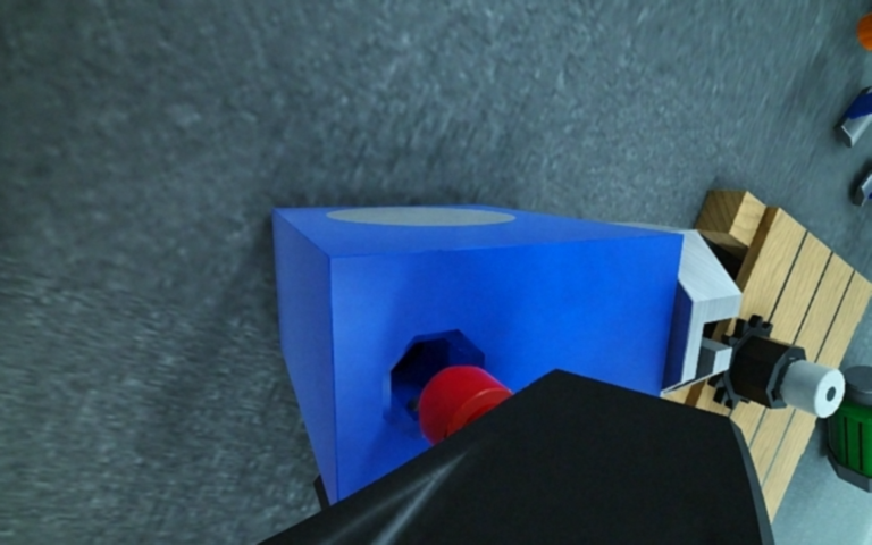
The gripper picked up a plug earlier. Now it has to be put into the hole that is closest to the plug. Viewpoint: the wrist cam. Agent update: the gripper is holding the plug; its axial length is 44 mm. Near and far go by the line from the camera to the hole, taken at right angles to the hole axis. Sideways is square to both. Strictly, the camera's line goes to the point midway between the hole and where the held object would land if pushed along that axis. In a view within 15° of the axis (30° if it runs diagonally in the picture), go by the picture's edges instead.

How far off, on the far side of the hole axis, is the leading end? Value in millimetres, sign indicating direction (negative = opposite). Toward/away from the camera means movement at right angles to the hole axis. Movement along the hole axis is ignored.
+0.5

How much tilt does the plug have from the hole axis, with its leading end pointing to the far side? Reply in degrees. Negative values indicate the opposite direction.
-6

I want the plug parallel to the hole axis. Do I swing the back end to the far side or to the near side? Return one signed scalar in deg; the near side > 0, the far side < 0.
+6
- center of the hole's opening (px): [435, 385]
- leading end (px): [447, 395]
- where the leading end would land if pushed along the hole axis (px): [437, 385]
